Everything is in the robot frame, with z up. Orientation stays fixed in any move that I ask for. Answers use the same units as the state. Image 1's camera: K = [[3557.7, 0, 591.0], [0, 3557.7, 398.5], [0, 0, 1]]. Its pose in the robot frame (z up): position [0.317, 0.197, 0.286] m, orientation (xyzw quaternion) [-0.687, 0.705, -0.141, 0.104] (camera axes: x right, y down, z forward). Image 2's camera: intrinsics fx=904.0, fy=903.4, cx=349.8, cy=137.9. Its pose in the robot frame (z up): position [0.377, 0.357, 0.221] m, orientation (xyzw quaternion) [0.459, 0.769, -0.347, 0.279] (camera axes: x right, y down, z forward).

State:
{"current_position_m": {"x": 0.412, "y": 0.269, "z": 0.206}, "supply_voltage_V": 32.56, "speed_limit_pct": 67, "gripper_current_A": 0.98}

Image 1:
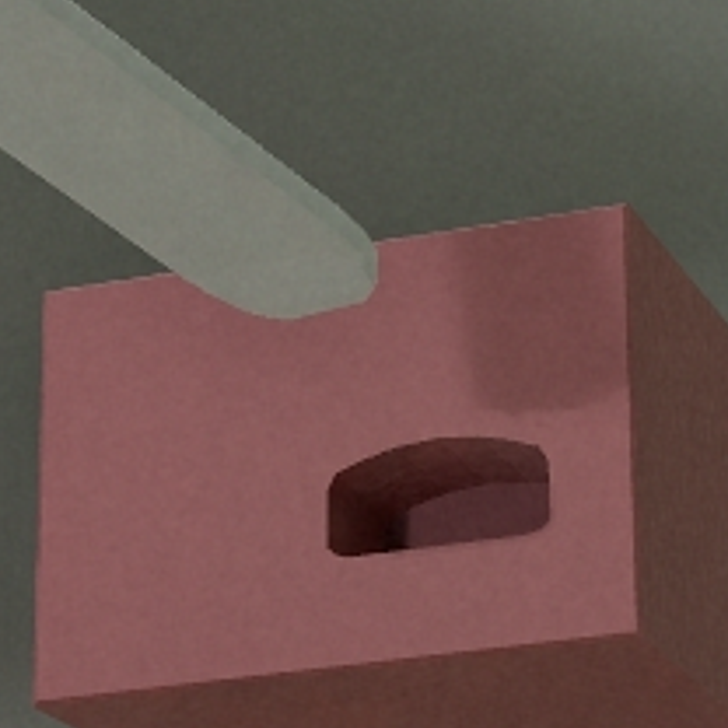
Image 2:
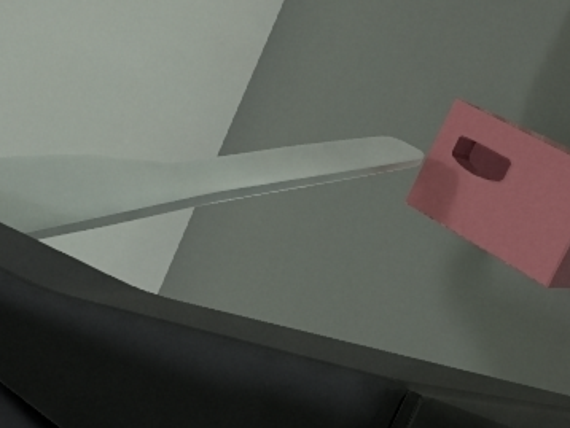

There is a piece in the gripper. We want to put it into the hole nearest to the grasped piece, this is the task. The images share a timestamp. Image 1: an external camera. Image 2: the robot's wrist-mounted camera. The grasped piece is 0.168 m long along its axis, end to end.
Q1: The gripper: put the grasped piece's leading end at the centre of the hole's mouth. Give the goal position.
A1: {"x": 0.409, "y": 0.262, "z": 0.177}
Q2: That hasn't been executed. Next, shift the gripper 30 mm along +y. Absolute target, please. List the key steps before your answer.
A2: Now at {"x": 0.412, "y": 0.269, "z": 0.206}
Move by {"x": 0.000, "y": 0.030, "z": 0.000}
x: 0.412 + 0.000 = 0.412
y: 0.269 + 0.030 = 0.299
z: 0.206 + 0.000 = 0.206
So: {"x": 0.412, "y": 0.299, "z": 0.206}
